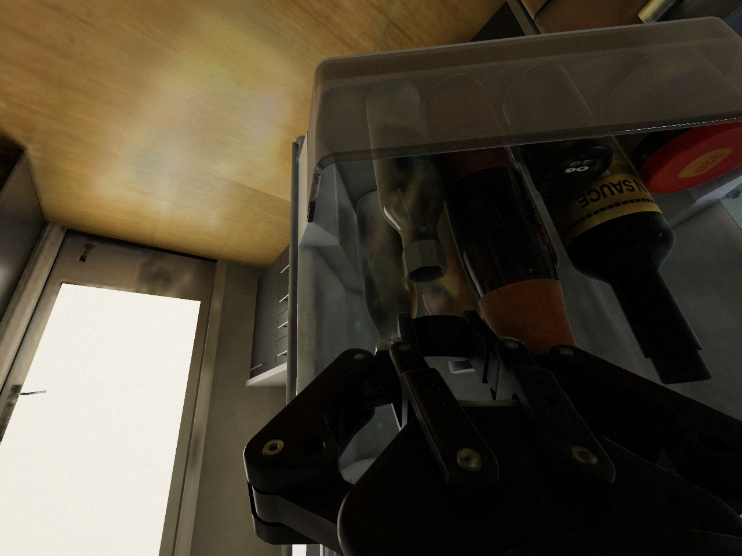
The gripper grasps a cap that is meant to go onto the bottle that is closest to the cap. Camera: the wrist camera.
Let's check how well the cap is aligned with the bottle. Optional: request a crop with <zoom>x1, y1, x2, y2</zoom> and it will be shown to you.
<zoom>370, 230, 520, 380</zoom>
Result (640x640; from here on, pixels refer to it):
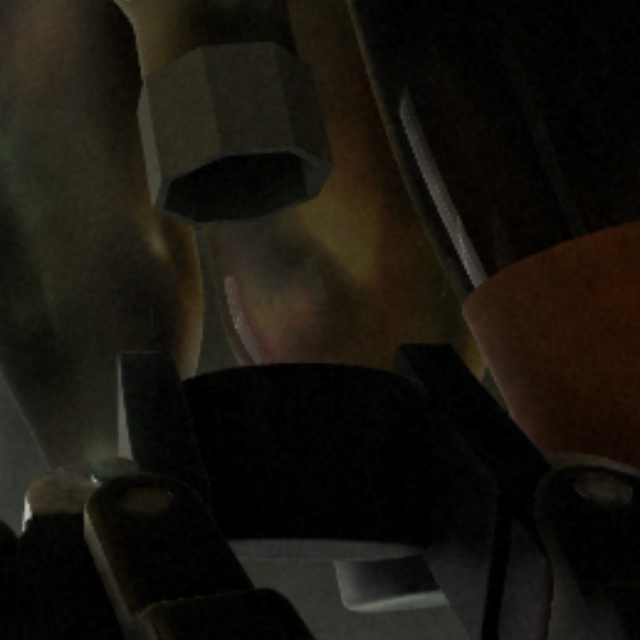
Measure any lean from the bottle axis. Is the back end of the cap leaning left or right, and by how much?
Left, 9°
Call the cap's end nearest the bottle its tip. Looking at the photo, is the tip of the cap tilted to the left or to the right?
To the right.
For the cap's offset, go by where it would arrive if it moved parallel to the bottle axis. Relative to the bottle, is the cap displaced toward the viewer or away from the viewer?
Toward the viewer
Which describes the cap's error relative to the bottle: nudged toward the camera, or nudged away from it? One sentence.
It's nudged toward the camera.
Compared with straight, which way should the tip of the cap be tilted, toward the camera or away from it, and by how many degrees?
Away from the camera, 3°
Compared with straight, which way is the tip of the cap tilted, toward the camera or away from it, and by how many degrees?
Toward the camera, 3°
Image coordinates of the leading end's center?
(294, 388)
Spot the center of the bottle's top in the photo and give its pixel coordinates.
(240, 190)
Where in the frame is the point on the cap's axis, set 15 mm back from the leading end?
(300, 509)
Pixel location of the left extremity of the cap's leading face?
(171, 391)
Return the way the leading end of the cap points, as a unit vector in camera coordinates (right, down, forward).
[0.03, -0.94, 0.34]
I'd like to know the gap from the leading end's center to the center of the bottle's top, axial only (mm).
30
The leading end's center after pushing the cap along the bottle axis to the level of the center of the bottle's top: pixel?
(250, 177)
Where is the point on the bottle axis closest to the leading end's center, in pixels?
(283, 398)
